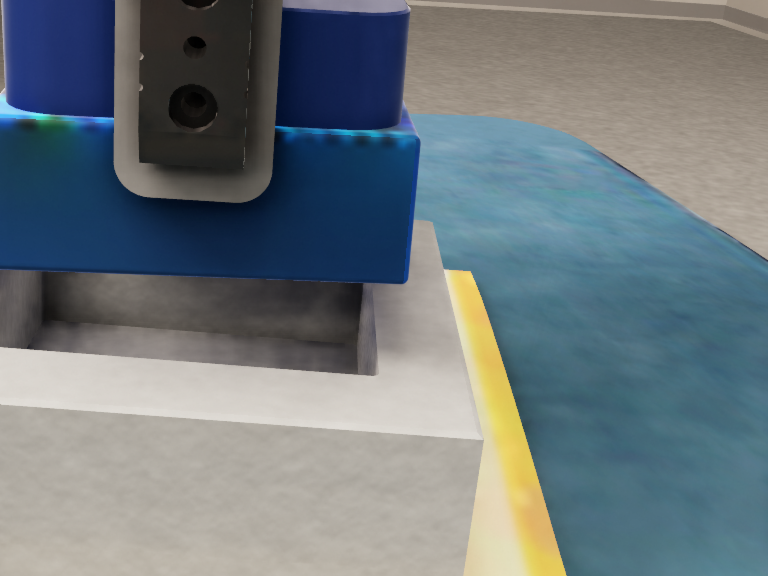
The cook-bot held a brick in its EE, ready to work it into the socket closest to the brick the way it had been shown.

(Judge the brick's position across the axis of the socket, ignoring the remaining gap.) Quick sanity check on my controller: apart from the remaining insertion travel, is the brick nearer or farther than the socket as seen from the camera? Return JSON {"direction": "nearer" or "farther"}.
{"direction": "farther"}
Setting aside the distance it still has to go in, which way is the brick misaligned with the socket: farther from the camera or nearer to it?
Farther
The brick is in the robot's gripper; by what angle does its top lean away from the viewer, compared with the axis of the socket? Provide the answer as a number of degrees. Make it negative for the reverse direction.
-1
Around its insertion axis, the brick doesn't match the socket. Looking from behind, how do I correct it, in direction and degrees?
Clockwise by 3°
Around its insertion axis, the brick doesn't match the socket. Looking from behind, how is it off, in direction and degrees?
Counter-clockwise by 3°
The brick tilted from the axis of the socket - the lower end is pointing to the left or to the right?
right
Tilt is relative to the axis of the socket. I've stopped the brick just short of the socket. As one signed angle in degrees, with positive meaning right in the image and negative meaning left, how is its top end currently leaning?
-2°
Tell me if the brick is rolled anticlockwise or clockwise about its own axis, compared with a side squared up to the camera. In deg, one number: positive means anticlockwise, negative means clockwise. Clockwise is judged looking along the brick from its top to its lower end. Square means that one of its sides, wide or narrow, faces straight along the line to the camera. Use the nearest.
-2
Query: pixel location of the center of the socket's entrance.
(188, 281)
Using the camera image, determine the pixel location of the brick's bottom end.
(210, 211)
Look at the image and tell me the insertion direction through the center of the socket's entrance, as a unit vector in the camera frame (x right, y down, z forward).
[-0.10, 0.93, 0.37]
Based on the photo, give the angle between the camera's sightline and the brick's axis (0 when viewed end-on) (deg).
71
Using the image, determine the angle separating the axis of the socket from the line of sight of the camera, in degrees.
68
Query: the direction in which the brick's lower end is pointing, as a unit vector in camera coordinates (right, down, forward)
[-0.08, 0.92, 0.38]
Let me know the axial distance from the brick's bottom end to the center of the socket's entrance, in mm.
12.6
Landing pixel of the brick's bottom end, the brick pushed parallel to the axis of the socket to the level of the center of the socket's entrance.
(206, 277)
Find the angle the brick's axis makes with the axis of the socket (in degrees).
2
